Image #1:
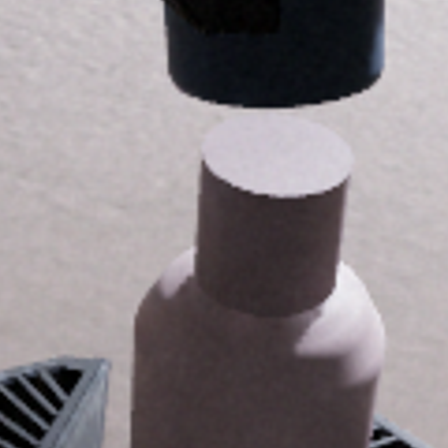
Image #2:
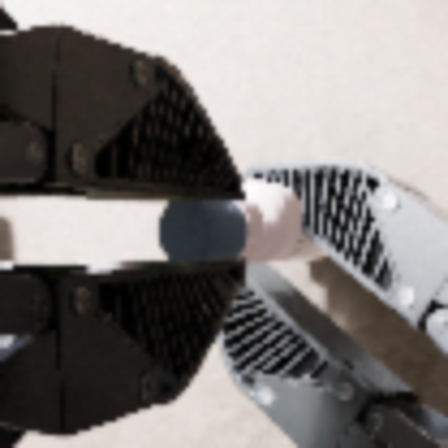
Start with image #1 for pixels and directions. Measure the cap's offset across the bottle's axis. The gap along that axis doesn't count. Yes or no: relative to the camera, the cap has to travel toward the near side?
No
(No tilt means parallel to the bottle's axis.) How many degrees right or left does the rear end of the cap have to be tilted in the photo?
7° right.
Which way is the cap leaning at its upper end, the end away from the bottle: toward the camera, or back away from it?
Back away from it
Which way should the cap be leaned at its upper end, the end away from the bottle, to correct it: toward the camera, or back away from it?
Toward the camera
